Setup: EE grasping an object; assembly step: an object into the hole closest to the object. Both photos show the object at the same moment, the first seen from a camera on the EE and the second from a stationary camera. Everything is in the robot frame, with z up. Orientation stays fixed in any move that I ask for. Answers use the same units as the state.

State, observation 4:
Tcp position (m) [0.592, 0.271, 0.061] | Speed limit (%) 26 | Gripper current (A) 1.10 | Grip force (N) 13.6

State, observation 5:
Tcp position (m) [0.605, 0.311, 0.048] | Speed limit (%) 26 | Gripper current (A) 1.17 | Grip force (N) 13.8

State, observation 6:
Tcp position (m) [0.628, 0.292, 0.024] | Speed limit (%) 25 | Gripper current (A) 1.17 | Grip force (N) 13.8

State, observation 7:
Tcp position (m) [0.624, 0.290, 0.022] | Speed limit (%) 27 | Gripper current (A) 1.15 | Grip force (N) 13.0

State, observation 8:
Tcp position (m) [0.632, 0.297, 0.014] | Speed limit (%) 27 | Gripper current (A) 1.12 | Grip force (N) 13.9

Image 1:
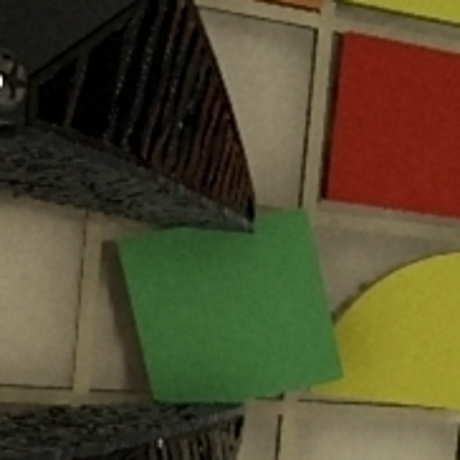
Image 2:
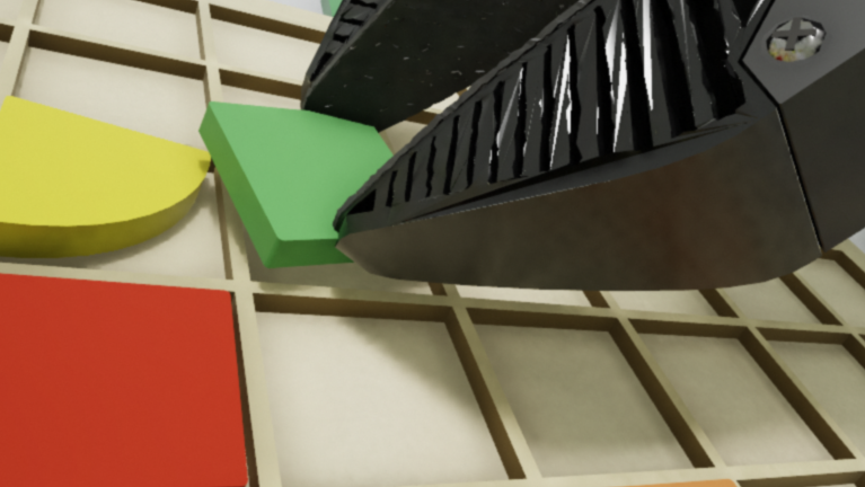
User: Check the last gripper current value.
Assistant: 1.12 A
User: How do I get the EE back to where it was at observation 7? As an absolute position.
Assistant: [0.624, 0.290, 0.022]
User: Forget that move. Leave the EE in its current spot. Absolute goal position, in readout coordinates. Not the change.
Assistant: [0.632, 0.297, 0.014]
